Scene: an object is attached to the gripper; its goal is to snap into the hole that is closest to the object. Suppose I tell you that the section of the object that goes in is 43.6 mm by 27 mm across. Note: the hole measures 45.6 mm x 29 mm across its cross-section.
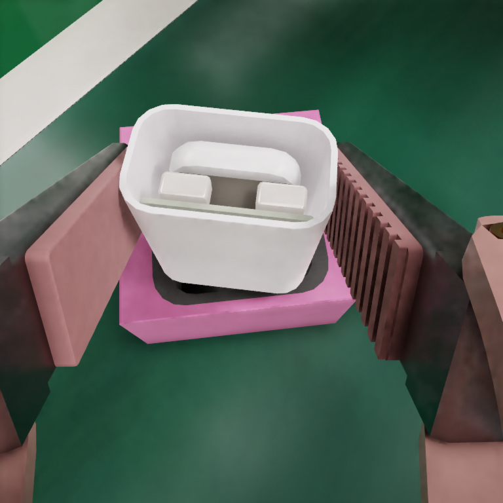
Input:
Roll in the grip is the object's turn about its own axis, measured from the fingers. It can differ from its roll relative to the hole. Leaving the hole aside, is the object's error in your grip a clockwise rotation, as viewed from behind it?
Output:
Yes

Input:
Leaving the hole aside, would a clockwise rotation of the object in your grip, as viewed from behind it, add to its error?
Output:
Yes

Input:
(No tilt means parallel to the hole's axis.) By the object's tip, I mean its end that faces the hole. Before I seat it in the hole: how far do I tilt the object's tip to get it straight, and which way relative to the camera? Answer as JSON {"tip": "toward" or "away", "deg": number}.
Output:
{"tip": "away", "deg": 2}

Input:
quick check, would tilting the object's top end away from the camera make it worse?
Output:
yes

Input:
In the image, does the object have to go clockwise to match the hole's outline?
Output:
No.

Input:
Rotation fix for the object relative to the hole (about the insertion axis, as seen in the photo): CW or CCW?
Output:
CCW

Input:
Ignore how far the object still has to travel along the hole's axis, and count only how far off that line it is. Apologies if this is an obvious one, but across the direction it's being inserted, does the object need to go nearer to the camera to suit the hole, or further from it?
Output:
further

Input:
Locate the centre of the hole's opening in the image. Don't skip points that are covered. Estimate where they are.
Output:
x=238, y=245

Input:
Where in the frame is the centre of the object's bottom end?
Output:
x=235, y=249

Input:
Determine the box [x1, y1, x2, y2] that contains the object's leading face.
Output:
[164, 207, 305, 294]

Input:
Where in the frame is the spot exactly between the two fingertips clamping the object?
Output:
x=233, y=181

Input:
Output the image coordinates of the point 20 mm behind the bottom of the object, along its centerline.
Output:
x=233, y=219

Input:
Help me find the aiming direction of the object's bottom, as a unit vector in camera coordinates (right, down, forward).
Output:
[-0.02, 0.39, 0.92]

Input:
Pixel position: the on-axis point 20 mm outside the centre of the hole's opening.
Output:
x=237, y=218

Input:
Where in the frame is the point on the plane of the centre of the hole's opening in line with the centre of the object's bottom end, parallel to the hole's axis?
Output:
x=235, y=255

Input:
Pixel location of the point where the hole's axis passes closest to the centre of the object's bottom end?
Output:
x=238, y=238

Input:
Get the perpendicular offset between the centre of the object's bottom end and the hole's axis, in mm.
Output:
3.6
